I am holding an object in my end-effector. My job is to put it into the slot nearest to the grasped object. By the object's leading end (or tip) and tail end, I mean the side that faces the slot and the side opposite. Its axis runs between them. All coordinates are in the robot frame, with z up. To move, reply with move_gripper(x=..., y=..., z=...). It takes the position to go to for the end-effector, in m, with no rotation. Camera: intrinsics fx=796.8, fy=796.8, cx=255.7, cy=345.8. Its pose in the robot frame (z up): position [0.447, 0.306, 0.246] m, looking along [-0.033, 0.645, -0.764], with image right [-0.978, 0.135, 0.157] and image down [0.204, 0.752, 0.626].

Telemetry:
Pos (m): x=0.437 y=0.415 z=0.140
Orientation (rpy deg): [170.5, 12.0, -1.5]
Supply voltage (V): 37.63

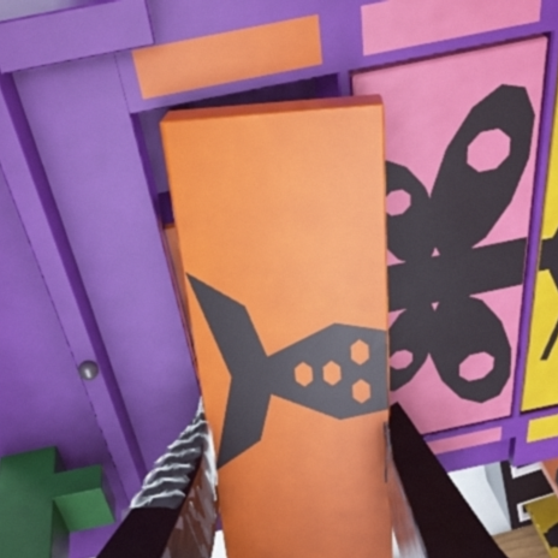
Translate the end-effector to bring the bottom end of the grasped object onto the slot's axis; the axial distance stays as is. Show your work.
Now at x=0.437 y=0.415 z=0.140
Move by x=0.002 y=0.003 z=0.000
x: 0.437 + 0.002 = 0.439
y: 0.415 + 0.003 = 0.418
z: 0.140 + 0.000 = 0.140
=> move_gripper(x=0.439, y=0.418, z=0.140)
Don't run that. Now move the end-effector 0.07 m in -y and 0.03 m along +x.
move_gripper(x=0.467, y=0.345, z=0.140)
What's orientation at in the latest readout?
[170.5, 12.0, -1.5]
